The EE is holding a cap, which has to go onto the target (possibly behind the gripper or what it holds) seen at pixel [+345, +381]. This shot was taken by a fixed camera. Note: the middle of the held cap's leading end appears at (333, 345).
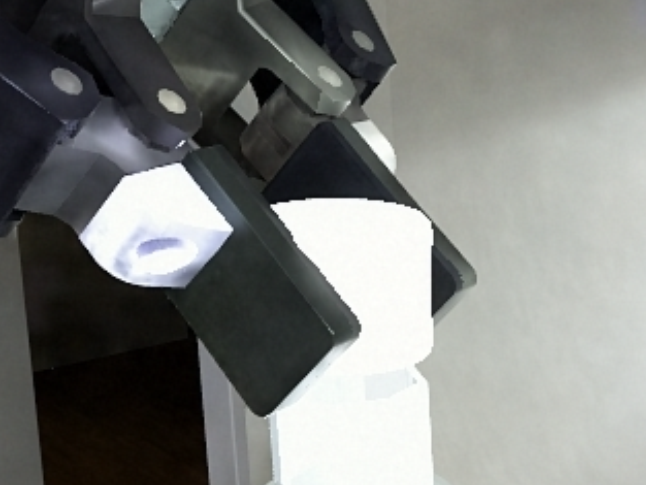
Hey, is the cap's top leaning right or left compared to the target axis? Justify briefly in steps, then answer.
Lower end at (333, 345)
20 mm back along its center line: (335, 225)
If it were straight, that would be at (326, 225)
The difference has a component of 8.8 px right
At about 6.28 px/mm, that's 8.8 / 6.28 = 1.4 mm
Its top leans asin(1.4 / 20) = 4° that way, so its lower end points left
=> right
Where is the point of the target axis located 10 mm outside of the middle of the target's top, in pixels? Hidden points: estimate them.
(341, 321)
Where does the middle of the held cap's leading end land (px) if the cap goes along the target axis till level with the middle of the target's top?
(335, 379)
